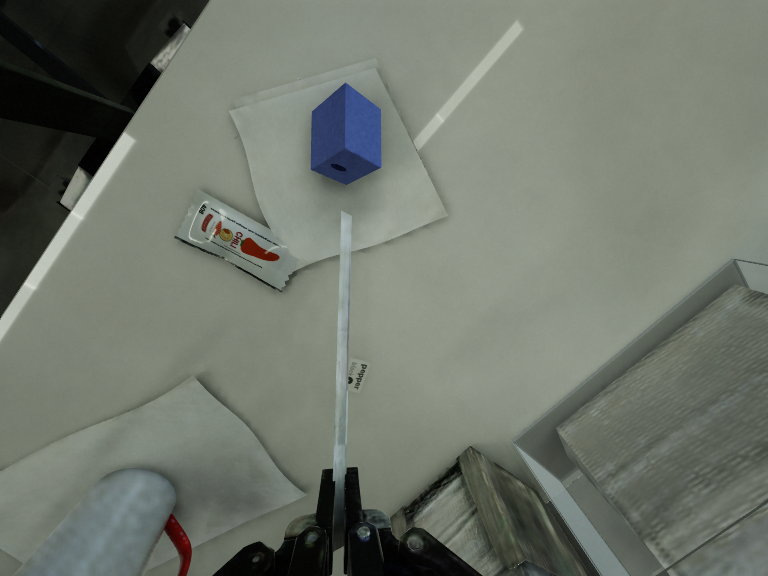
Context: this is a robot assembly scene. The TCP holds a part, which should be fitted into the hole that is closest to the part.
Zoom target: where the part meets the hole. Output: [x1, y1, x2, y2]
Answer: [290, 140, 420, 270]
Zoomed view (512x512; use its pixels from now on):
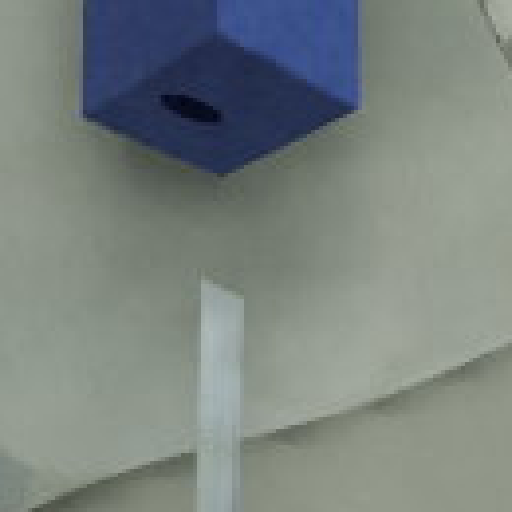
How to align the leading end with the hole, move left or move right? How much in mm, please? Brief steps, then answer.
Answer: Leading end at [222, 289], hole at [191, 109]
Gap along the axis ≈ 30.4 mm
Pushed straight in, it lands at [223, 109]
Its miss has a component of 31.7 px right
Scale that way ≈ 6.2 px/mm
Offset = 31.7 / 6.2 = 5.1 mm
Answer: Left, 5.1 mm
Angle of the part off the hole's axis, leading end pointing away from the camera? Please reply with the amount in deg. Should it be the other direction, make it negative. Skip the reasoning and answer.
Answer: 9
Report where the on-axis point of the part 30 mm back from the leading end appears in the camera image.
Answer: [218, 464]
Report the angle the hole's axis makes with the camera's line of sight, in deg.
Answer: 61°
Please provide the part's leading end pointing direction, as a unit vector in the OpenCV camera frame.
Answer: [-0.01, -0.96, 0.27]
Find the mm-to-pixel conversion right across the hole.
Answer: 6.2
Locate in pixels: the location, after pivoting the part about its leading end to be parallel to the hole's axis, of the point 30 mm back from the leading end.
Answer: [222, 472]
